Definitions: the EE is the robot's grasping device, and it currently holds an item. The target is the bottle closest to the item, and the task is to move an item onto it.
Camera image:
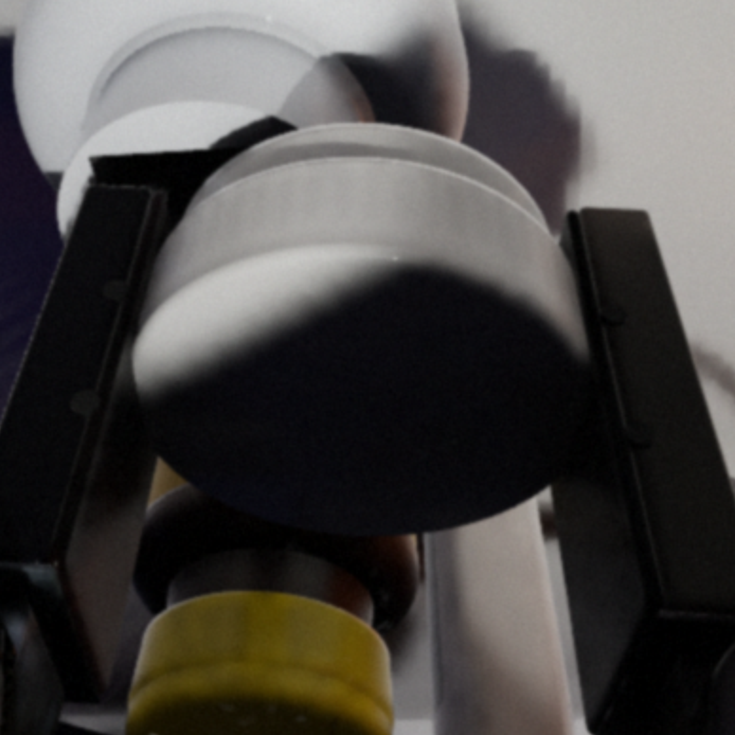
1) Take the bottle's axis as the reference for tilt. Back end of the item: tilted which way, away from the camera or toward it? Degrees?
Away from the camera, 3°

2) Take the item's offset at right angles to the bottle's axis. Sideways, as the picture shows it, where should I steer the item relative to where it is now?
Further left

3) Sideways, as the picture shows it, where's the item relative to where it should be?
Too far right

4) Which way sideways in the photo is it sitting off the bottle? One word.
right
